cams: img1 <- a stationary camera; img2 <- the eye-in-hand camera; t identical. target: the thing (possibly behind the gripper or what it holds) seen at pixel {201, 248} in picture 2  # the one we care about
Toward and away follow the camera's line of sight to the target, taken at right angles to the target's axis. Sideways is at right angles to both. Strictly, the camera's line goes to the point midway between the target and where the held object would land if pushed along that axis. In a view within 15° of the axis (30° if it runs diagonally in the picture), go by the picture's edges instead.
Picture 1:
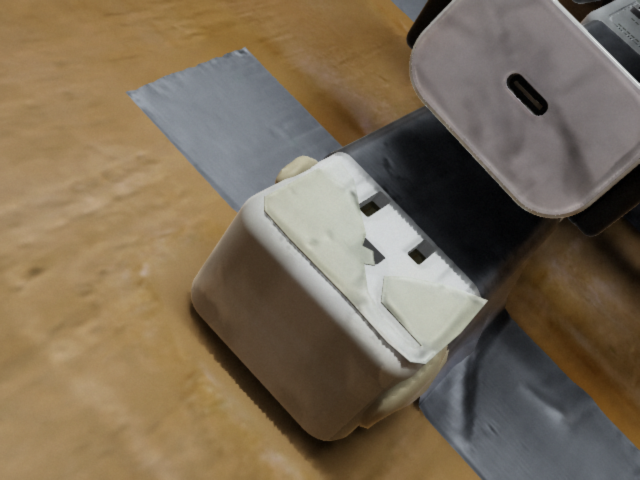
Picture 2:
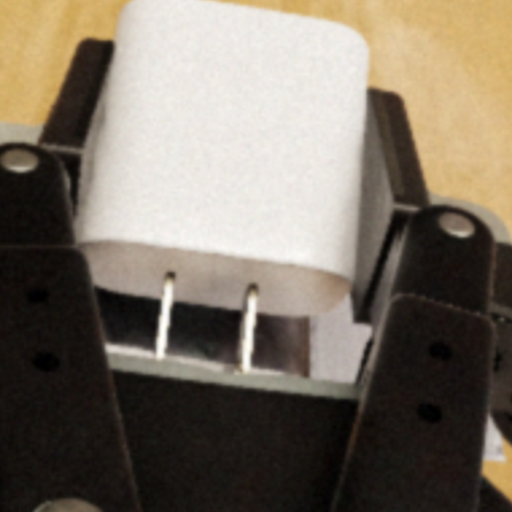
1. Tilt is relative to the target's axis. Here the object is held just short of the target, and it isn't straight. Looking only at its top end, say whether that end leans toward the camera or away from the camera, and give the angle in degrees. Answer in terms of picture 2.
Toward the camera, 20°

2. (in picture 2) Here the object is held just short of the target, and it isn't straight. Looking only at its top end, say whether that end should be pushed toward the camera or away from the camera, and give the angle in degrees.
Away from the camera, 20°

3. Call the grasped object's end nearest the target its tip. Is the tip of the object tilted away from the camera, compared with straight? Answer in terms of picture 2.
Yes

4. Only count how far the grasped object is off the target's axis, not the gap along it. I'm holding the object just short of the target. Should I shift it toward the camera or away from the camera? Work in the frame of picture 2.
I should shift it toward the camera.

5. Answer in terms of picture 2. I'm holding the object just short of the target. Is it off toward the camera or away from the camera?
It's off away from the camera.

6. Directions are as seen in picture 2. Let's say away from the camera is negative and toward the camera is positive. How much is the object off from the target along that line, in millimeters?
-3.9 mm
